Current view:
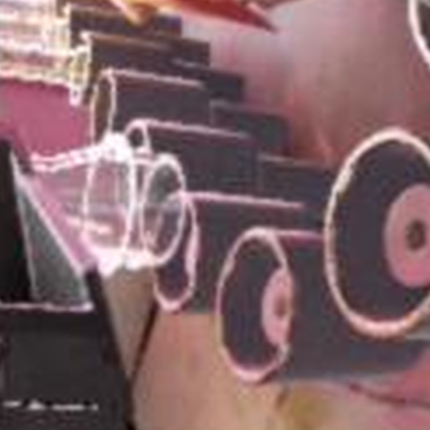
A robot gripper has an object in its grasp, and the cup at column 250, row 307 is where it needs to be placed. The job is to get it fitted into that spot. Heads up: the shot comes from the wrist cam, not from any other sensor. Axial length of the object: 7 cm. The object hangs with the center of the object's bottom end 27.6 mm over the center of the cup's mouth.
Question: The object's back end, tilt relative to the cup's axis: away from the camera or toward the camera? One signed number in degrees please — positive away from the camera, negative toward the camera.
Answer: -3

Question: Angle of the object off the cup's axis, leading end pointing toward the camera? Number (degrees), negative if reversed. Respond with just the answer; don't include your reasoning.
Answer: -3

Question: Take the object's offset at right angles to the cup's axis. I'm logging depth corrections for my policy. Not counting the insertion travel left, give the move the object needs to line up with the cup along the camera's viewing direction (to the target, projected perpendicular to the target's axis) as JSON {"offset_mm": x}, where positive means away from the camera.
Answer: {"offset_mm": 5.3}

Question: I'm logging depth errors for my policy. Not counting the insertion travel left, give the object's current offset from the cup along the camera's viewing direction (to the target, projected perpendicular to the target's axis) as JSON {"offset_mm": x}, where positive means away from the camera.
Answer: {"offset_mm": -5.3}

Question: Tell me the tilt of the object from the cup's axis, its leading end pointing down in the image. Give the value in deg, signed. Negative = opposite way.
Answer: 0
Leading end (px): (161, 210)
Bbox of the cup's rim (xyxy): [220, 239, 286, 374]
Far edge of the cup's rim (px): (220, 301)
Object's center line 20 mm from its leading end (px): (75, 201)
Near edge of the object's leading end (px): (185, 207)
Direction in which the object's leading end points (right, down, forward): [0.96, 0.10, 0.26]
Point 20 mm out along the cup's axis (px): (176, 304)
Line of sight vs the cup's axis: 61°
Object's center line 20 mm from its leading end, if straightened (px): (74, 201)
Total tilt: 3°
